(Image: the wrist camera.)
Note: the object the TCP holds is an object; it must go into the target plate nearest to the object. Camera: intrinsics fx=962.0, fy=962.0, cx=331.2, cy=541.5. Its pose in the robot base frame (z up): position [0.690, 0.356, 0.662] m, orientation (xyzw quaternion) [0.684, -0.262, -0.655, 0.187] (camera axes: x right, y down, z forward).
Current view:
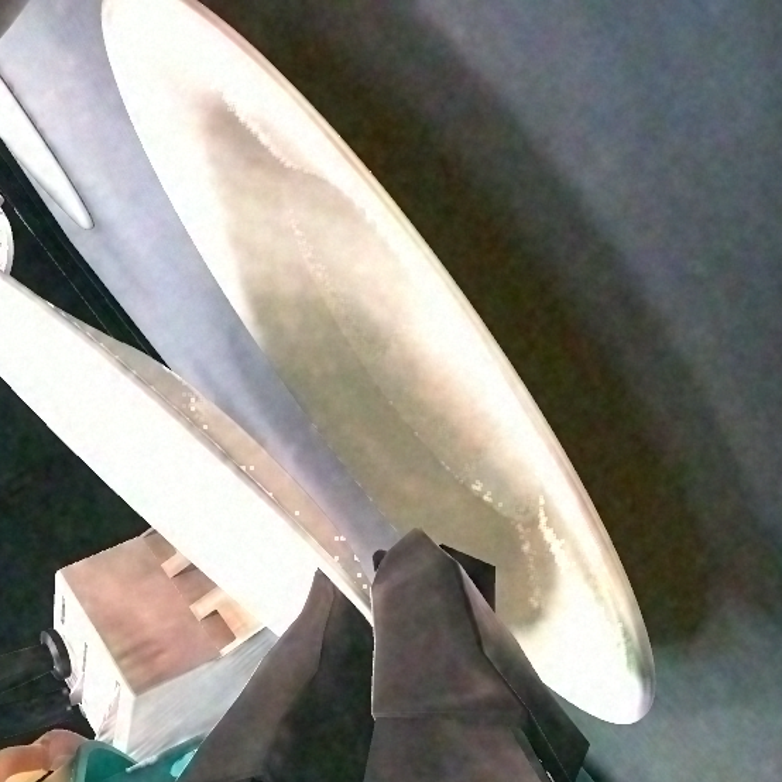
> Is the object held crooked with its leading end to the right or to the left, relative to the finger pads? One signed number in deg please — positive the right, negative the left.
43
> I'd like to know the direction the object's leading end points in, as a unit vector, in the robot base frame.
[-0.11, 0.20, -0.97]
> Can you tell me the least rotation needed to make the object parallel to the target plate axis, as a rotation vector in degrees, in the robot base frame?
[-12, -6, 0]
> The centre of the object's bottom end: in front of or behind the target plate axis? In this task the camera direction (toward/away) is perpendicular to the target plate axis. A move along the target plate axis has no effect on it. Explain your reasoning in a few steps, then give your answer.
Leading end at (232, 469), target plate at (355, 393)
Gap along the axis ≈ 16.6 mm
Pushed straight in, it lands at (325, 400)
Its miss has a component of 28.1 px away from the viewer
Scale that way ≈ 1.28 px/mm
Offset = 28.1 / 1.28 = 22.0 mm
So: Behind
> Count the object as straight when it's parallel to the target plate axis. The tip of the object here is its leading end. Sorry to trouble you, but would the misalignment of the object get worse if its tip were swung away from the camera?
Yes
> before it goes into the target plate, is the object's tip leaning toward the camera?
no
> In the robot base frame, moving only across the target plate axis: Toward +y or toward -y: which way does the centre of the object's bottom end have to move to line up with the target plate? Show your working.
Move toward the bottom of the picture ≈ 1.6 mm, along [-0.20, -0.98, 0.00]
Move away from the viewer ≈ -22.0 mm, along [-0.98, 0.20, 0.00]
y: 1.6 × -0.98 + -22.0 × 0.2 = -6.0 mm
So: -y
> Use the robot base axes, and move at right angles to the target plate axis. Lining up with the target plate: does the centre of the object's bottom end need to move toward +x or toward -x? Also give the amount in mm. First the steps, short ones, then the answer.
Move toward the bottom of the picture ≈ 1.6 mm, along [-0.20, -0.98, 0.00]
Move away from the viewer ≈ -22.0 mm, along [-0.98, 0.20, 0.00]
x: 1.6 × -0.2 + -22.0 × -0.98 = 21.2 mm
So: +x, 21.2 mm
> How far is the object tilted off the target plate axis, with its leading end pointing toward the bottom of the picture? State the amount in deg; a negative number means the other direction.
-10
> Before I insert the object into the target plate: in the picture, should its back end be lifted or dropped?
Lifted
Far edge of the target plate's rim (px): (314, 422)
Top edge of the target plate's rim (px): (120, 66)
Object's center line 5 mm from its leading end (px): (208, 495)
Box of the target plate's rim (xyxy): [120, 18, 621, 697]
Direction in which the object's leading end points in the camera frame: [0.65, -0.73, 0.19]
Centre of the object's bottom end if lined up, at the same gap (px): (244, 475)
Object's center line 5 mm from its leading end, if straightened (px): (203, 490)
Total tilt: 13°
